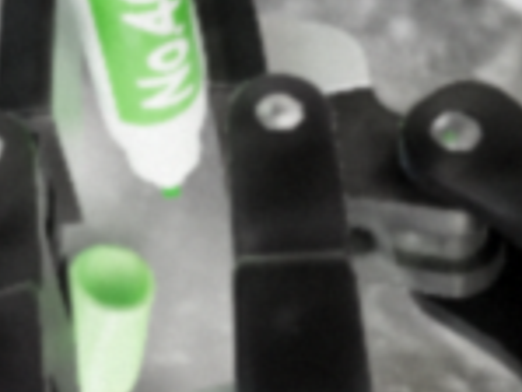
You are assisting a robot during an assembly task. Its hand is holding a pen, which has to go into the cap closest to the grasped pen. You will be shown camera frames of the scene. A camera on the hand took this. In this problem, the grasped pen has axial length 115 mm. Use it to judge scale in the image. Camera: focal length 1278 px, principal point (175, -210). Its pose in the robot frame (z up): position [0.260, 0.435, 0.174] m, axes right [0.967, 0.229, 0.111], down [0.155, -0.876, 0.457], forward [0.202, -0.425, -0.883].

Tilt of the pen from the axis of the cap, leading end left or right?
right

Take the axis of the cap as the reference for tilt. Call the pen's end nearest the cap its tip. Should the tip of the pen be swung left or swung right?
It should be swung left.

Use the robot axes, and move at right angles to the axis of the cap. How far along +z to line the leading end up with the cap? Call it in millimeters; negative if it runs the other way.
-1

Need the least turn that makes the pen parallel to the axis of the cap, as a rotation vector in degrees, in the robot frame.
[-17, 0, -21]

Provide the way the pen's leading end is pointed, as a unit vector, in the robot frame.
[0.35, -0.89, -0.29]

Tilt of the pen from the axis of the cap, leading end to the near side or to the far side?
far side

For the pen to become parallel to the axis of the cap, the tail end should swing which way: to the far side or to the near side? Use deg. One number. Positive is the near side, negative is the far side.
-23

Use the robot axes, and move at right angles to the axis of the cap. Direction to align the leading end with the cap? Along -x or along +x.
-x
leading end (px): (171, 189)
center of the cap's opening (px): (113, 277)
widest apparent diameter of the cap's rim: 71 px
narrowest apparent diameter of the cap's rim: 54 px
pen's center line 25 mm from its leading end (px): (155, 113)
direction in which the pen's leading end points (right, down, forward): [0.10, 0.70, 0.70]
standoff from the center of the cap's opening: 23 mm
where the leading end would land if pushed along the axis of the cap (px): (142, 285)
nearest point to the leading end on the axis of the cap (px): (141, 181)
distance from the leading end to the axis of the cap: 5 mm
